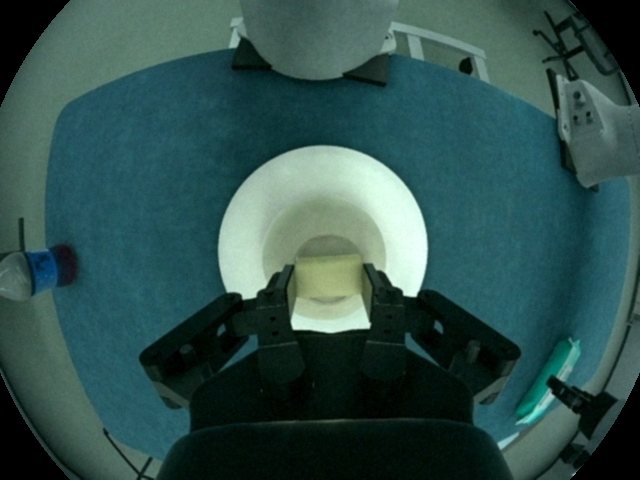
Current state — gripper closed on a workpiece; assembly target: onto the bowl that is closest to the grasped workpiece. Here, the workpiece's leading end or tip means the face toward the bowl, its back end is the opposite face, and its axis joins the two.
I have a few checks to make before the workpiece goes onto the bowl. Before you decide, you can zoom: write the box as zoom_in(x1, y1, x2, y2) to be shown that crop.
zoom_in(270, 200, 400, 330)
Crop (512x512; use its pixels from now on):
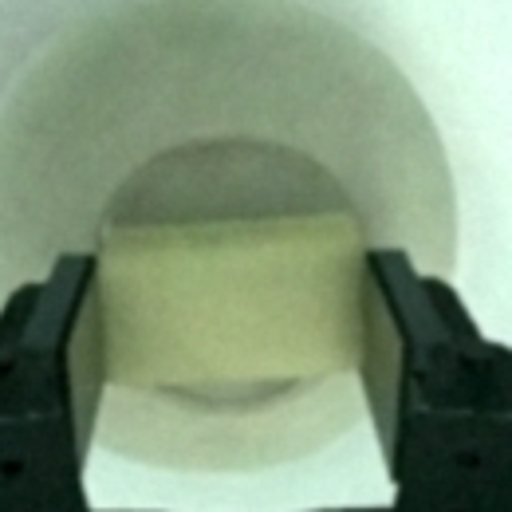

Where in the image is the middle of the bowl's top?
(230, 277)

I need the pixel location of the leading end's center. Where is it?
(231, 285)

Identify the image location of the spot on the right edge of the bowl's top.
(367, 274)

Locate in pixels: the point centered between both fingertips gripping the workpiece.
(232, 318)

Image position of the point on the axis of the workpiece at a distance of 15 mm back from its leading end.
(232, 316)

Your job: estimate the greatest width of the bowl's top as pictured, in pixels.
278 px

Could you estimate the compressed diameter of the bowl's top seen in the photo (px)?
268 px

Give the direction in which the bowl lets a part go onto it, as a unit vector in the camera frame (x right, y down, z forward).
[-0.05, -0.09, 0.99]

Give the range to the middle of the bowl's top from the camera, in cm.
16.8 cm

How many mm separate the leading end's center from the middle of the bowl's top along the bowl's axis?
Can't tell exactly from nearly end-on: probably 0 to 15 mm. A side view would settle it.

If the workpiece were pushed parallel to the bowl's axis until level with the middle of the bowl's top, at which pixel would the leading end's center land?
(228, 278)

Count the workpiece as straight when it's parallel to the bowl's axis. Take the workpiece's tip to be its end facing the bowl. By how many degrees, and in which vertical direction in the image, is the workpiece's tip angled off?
6° up

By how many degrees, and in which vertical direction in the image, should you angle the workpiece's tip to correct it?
6° down
